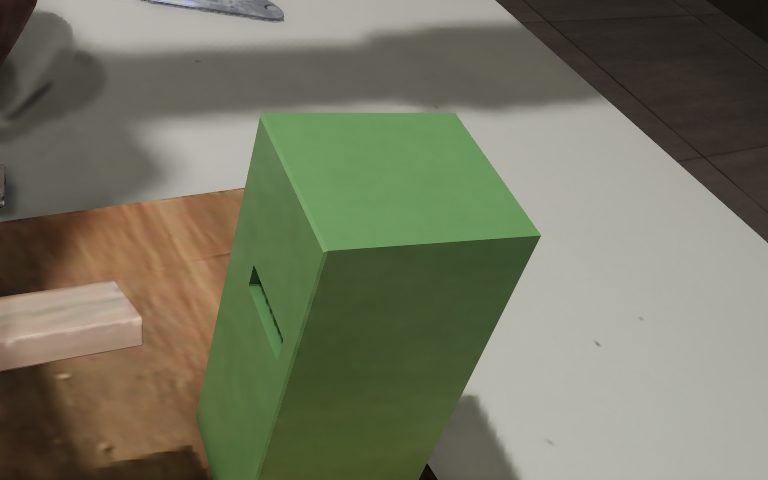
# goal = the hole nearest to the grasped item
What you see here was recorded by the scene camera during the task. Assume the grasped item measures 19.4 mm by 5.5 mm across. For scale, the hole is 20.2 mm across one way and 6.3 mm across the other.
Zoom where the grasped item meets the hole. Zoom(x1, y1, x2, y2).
zoom(0, 50, 430, 480)
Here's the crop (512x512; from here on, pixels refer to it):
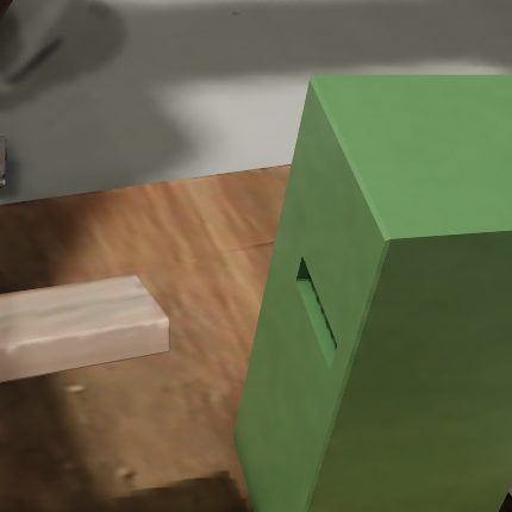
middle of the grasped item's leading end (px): x=153, y=311
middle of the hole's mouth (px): x=315, y=311
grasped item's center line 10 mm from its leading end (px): x=85, y=322
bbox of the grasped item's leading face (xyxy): [136, 273, 172, 352]
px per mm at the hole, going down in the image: 6.1
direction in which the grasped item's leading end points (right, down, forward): [0.87, -0.13, 0.48]
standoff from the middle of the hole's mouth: 26.1 mm
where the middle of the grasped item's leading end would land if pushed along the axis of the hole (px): x=317, y=295
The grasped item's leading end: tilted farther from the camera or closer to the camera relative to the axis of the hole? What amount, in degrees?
farther, 2°
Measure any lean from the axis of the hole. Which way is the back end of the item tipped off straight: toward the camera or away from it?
The back end is tipped toward the camera.
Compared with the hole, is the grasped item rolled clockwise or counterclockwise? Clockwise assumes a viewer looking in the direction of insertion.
counterclockwise
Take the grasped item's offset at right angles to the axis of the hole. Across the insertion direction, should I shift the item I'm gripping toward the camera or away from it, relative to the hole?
I should shift it away from the camera.
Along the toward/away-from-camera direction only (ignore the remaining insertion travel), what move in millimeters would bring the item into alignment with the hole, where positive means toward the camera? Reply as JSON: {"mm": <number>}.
{"mm": -1.6}
